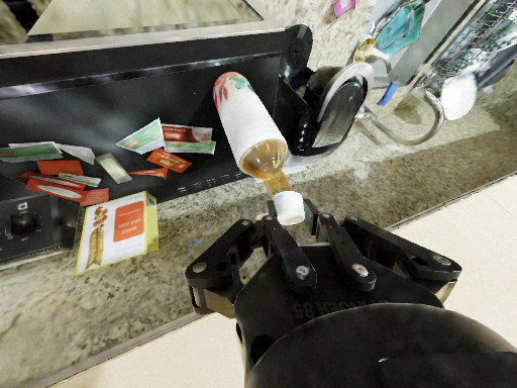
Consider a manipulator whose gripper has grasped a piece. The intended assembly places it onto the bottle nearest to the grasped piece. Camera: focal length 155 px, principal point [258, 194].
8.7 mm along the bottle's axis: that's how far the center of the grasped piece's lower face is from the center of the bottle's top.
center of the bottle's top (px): [281, 192]
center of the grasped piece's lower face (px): [286, 198]
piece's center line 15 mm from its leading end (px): [287, 211]
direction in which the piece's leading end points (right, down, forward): [0.02, -0.85, 0.52]
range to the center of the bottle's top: 17.2 cm
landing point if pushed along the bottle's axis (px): [283, 192]
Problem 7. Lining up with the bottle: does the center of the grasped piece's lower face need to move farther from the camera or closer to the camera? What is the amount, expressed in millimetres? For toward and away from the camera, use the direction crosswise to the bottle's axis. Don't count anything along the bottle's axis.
Can't tell exactly from this view: somewhere between 6 mm closer and 6 mm farther. A closer look or another angle would help.
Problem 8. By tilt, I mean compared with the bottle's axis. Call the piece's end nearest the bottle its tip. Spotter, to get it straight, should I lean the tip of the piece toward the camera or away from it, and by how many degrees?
Toward the camera, 11.3°
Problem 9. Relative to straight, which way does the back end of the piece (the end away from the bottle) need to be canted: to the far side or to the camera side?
Far side
